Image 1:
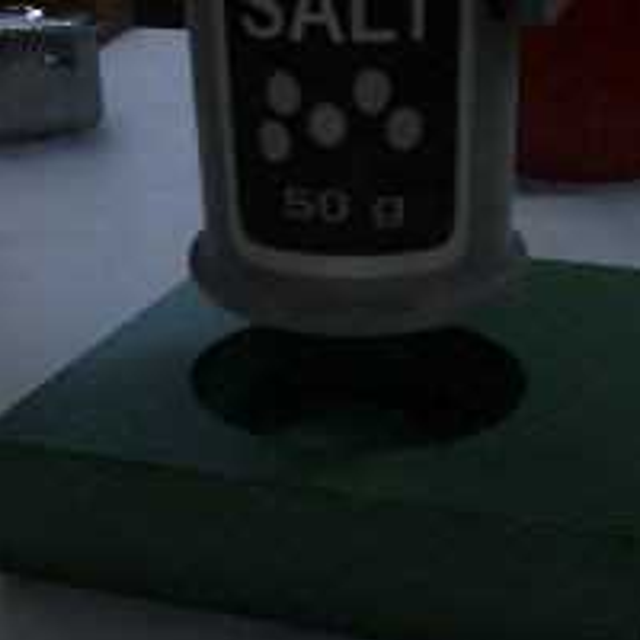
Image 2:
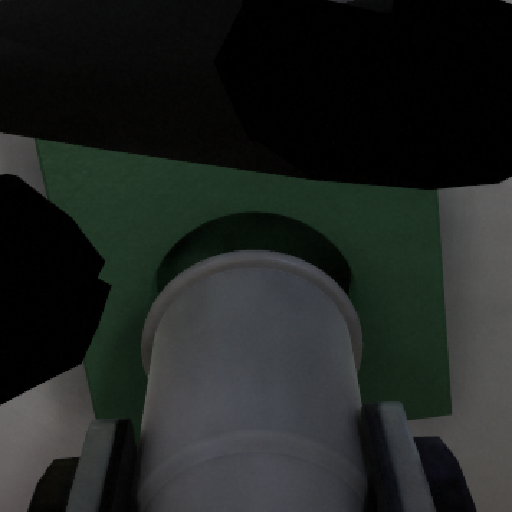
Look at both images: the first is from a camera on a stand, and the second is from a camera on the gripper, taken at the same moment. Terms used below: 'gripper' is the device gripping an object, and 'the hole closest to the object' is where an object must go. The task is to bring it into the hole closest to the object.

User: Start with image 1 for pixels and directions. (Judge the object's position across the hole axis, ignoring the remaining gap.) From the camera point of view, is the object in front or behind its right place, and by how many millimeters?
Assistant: Behind, 1 mm

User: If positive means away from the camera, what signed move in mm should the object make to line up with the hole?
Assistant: -1 mm

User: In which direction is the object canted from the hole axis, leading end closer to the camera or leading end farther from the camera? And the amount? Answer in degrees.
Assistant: 5° farther

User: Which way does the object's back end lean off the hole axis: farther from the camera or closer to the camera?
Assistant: Closer

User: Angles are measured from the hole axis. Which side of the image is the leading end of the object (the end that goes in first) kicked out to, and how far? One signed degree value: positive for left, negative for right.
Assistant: -2°
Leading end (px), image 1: (359, 268)
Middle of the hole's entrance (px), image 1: (360, 370)
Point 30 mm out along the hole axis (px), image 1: (362, 160)
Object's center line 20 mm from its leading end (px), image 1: (356, 118)
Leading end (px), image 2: (252, 343)
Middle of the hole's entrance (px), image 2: (254, 312)
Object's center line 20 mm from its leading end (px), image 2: (253, 403)
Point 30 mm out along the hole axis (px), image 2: (255, 383)
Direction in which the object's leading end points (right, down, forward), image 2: [-0.03, -0.36, 0.93]
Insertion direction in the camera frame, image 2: [-0.03, -0.28, 0.96]
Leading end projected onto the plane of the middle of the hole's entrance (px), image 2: (252, 310)
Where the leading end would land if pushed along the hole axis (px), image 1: (358, 369)

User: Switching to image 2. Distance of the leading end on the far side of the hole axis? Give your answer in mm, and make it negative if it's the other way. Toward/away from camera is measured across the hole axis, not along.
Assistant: -1

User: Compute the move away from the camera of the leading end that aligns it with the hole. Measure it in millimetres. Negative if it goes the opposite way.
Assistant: +1
